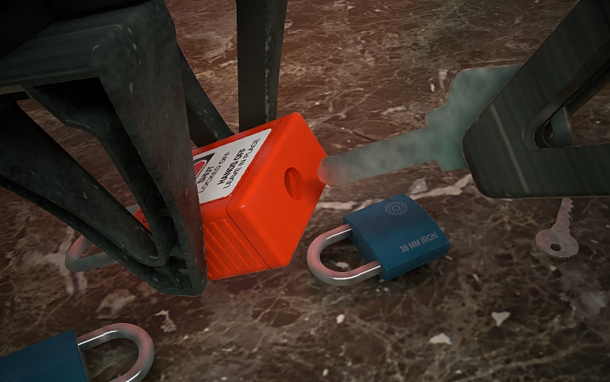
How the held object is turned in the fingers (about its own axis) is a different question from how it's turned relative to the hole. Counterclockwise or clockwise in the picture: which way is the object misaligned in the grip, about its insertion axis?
counterclockwise

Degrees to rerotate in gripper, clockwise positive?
+14°

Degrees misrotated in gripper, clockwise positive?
-14°

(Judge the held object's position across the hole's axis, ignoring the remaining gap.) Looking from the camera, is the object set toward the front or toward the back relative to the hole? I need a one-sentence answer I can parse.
It is set toward the front.

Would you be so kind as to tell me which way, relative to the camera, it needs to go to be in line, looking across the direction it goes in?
Away from the camera

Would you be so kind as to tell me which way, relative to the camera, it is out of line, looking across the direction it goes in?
Toward the camera
